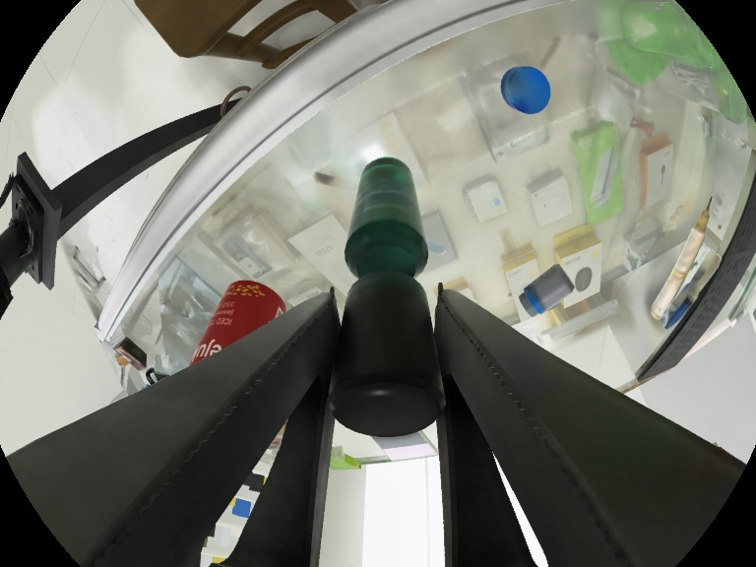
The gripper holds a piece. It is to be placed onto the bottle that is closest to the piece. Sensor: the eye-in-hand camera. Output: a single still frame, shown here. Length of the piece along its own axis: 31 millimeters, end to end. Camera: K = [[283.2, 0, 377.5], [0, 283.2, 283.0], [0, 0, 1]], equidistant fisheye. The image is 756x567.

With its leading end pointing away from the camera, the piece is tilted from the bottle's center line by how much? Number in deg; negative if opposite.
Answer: +9
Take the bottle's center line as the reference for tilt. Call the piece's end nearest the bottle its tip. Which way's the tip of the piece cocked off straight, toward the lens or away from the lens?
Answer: Away
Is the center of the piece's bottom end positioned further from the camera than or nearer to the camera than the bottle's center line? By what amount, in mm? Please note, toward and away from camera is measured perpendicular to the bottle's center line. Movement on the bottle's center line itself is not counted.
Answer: 5 mm nearer
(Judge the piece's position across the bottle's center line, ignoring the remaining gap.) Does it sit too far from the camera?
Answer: No.
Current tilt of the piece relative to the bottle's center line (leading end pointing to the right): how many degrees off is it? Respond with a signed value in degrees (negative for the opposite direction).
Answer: 0
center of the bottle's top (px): (386,269)
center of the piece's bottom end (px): (386,305)
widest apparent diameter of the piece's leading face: 82 px
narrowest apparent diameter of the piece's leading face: 65 px
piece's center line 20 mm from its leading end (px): (386,365)
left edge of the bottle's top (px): (354,269)
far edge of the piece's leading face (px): (386,335)
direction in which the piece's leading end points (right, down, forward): [0.03, -0.55, 0.84]
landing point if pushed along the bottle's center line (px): (387,257)
